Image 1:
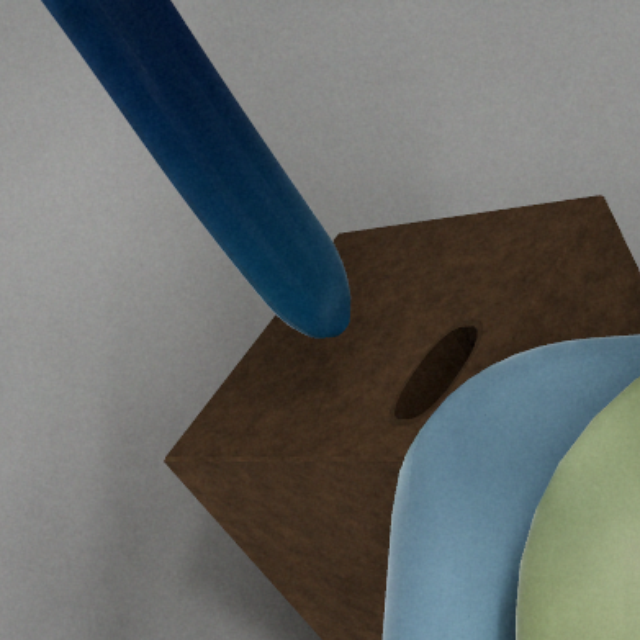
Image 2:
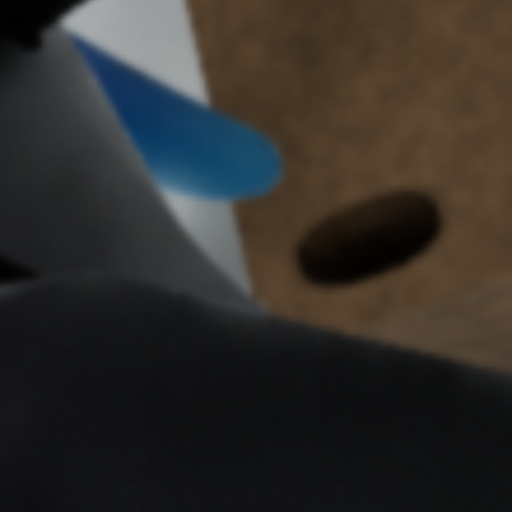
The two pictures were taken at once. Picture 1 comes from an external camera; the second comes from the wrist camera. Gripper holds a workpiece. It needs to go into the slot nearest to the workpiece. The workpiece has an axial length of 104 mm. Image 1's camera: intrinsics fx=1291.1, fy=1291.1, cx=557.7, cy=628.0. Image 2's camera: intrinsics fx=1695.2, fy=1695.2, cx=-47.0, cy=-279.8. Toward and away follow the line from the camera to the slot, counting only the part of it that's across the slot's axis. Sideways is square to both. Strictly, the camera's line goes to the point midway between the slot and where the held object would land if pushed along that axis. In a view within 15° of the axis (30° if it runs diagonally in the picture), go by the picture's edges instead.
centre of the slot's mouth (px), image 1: (436, 371)
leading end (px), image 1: (340, 328)
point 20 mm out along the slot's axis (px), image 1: (346, 232)
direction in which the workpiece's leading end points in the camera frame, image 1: [0.43, 0.61, 0.66]
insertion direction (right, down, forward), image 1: [0.42, 0.62, 0.66]
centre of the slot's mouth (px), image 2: (367, 238)
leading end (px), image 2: (260, 185)
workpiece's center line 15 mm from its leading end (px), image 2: (176, 143)
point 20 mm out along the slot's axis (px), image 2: (264, 188)
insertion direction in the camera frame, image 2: [0.63, 0.43, 0.65]
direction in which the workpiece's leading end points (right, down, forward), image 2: [0.64, 0.43, 0.64]
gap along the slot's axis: 11.1 mm
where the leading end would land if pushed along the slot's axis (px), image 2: (316, 212)
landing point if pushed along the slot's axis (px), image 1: (390, 400)
